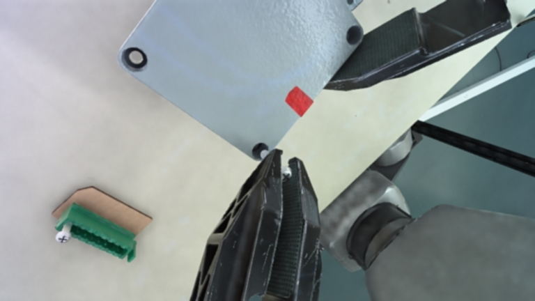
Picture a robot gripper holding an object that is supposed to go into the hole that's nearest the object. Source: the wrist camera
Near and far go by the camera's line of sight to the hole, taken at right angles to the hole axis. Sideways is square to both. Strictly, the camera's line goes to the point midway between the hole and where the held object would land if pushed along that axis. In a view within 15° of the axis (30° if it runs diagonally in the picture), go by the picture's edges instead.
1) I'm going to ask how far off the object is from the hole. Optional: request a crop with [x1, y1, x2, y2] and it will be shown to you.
[200, 110, 300, 210]
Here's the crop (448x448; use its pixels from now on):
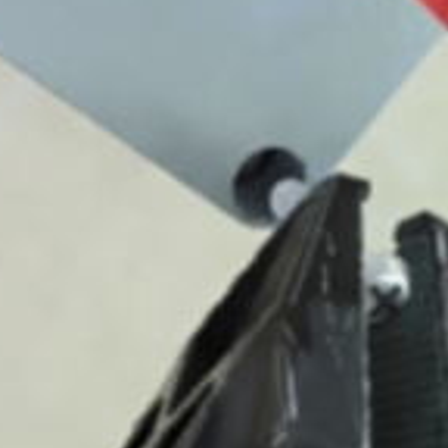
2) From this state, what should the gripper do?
Move the object 2 mm to the near side. Then slide it straight in.
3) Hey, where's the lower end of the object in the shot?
[285, 194]
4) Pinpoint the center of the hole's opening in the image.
[269, 184]
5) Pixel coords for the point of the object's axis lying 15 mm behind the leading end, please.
[343, 257]
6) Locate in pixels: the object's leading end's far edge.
[297, 207]
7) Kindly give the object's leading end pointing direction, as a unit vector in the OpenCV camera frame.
[-0.38, -0.38, 0.84]
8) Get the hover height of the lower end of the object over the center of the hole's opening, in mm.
1 mm
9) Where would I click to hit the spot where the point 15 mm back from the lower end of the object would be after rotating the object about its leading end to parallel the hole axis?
[344, 255]
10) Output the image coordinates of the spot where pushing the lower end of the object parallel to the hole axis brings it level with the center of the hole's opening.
[282, 191]
